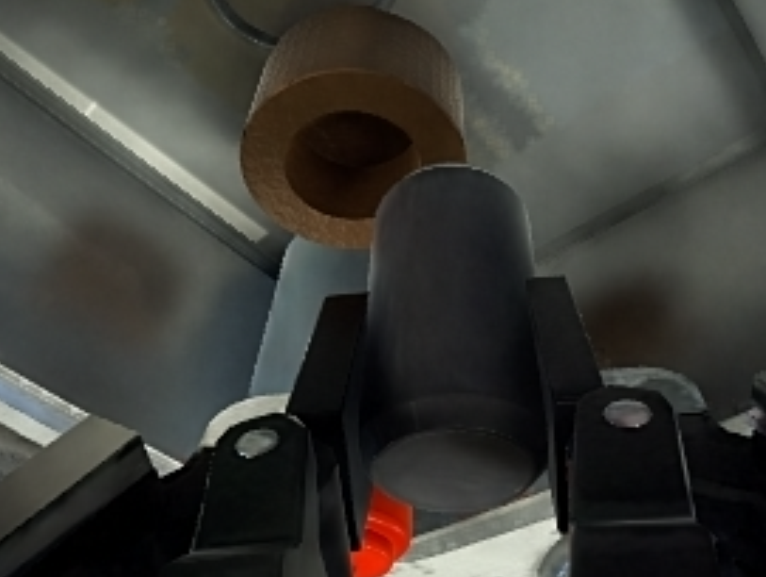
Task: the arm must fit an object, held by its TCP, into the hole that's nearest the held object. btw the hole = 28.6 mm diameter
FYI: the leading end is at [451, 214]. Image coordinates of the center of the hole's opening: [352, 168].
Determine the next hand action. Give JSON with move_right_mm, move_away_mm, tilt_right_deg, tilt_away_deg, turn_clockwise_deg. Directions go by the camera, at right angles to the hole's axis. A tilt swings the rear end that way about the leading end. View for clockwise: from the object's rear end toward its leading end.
{"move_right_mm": -19.5, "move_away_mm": 5.6, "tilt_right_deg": 1, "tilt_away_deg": 1, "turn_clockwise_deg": 0}
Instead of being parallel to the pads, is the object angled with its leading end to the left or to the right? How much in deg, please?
1° right
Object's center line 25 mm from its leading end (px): [452, 314]
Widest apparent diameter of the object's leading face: 136 px
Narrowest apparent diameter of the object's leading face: 104 px
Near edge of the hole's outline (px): [351, 110]
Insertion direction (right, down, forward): [-0.01, -0.78, 0.62]
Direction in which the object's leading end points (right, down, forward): [0.01, -0.77, 0.64]
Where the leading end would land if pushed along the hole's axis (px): [448, 149]
